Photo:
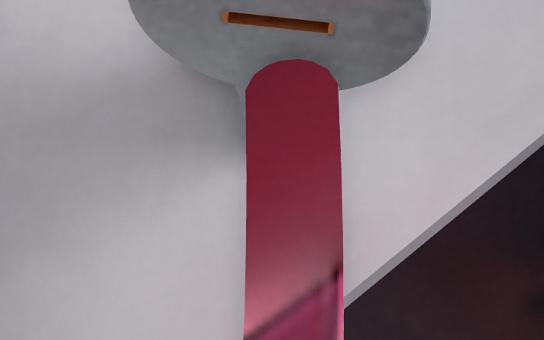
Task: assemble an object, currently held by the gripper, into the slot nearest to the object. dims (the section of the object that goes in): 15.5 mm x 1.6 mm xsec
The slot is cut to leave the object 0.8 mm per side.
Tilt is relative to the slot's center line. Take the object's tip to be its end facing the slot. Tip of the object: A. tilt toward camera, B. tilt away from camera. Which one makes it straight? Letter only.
B
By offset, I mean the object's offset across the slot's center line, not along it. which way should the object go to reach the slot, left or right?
left
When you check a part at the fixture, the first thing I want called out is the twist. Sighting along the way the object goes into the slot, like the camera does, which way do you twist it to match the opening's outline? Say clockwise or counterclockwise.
clockwise
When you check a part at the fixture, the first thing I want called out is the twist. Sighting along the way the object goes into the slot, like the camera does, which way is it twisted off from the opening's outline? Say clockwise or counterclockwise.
counterclockwise
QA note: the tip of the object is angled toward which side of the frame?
Left
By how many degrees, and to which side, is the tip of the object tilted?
4° to the left
